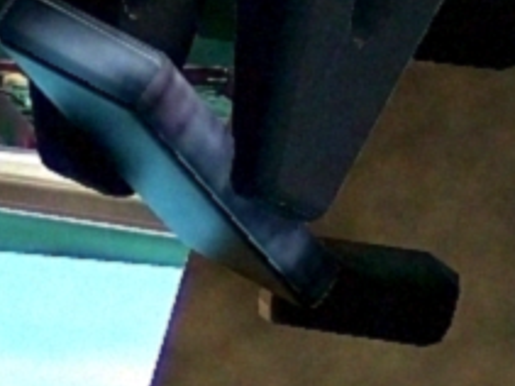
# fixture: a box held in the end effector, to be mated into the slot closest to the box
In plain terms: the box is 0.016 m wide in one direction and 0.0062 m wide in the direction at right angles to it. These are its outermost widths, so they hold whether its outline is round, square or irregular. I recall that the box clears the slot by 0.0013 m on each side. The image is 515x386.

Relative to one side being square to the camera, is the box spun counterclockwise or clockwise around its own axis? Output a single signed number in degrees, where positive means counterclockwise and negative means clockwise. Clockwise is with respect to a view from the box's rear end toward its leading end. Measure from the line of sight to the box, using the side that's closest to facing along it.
18
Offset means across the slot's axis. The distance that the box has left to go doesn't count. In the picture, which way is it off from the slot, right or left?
left
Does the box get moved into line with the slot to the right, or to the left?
right
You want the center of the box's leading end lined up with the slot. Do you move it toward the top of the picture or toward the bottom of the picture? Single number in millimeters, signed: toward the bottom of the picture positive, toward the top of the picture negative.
2.8
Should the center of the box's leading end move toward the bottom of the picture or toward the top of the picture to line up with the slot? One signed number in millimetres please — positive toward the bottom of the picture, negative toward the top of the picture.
2.8
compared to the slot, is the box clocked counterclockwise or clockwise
clockwise
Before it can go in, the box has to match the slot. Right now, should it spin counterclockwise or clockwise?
counterclockwise
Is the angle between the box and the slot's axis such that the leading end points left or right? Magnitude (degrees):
1° left
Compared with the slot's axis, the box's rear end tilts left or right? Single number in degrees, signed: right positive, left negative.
1
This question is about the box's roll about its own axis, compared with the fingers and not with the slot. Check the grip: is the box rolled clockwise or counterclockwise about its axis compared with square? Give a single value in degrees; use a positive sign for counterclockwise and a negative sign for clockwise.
-19
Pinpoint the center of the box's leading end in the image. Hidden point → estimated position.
(263, 256)
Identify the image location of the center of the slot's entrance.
(359, 289)
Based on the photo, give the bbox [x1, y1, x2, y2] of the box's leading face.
[177, 193, 350, 319]
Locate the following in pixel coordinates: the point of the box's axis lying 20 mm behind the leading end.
(186, 169)
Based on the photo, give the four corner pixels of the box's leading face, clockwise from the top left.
(210, 193), (350, 268), (317, 319), (177, 243)
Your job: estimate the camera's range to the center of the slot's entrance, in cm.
34.3 cm
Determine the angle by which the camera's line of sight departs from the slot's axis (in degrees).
29
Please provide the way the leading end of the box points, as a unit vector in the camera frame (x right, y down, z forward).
[0.37, 0.32, 0.87]
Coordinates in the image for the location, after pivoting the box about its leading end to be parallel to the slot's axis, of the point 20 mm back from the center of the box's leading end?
(183, 167)
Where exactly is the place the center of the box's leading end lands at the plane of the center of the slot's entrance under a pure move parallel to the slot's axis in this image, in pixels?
(278, 273)
